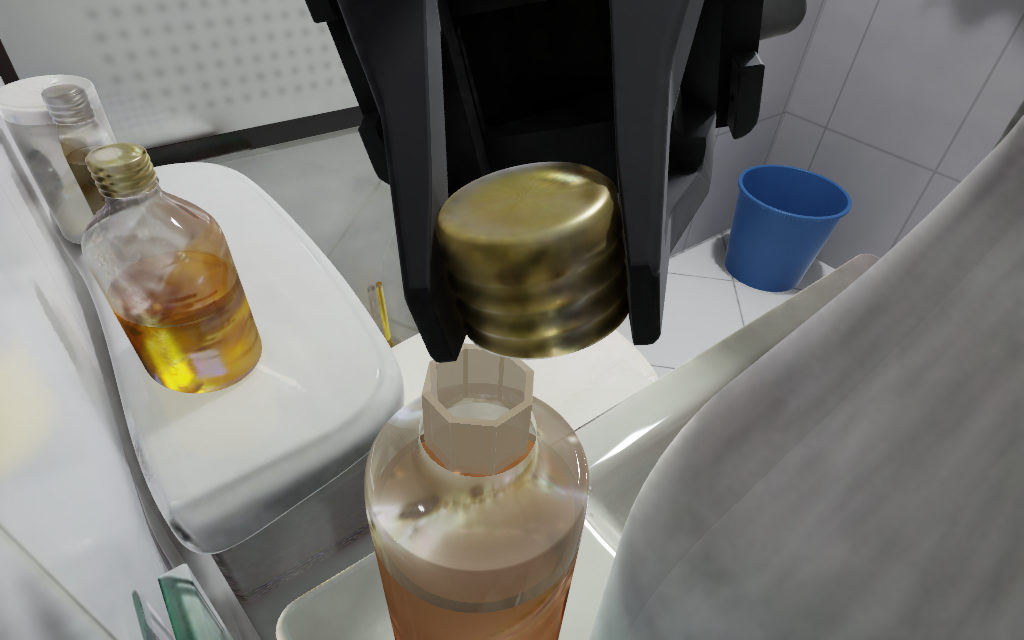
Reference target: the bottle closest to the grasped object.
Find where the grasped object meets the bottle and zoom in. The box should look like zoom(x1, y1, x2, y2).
zoom(330, 130, 760, 560)
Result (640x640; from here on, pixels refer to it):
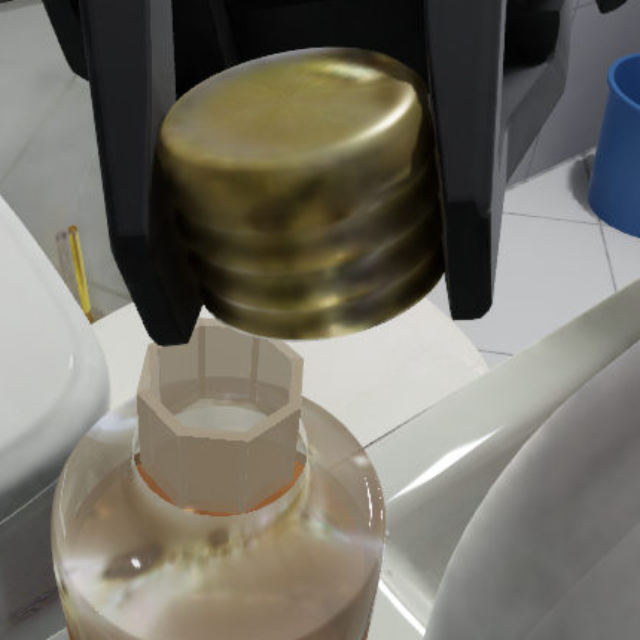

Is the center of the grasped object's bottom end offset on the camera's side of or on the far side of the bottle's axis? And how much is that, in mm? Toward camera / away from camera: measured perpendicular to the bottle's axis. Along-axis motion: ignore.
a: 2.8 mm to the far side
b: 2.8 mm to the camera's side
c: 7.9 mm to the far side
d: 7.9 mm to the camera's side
b

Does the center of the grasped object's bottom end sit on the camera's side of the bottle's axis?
yes

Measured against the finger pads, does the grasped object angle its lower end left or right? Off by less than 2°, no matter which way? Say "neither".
neither

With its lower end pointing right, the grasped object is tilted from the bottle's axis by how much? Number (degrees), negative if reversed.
14.7

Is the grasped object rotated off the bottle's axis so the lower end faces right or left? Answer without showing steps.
right
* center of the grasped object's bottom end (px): (321, 257)
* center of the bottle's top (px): (222, 375)
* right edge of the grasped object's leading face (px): (449, 240)
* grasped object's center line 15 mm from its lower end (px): (295, 127)
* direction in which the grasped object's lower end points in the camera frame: [0.20, 0.79, 0.58]
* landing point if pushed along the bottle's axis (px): (304, 398)
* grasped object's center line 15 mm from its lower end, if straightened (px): (336, 132)
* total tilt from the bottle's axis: 15.3°
